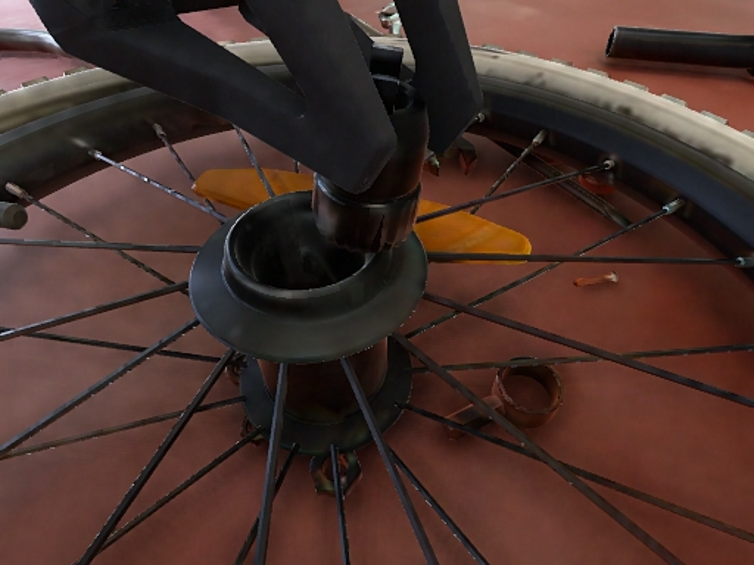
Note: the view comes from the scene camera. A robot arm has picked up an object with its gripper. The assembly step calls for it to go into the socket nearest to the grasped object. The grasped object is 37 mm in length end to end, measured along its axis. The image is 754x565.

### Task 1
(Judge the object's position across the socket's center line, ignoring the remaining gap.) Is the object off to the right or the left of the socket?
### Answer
It's off to the right.
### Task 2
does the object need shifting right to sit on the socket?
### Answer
no
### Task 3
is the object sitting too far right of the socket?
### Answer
yes
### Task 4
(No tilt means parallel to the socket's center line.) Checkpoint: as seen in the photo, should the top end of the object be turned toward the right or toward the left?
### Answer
left
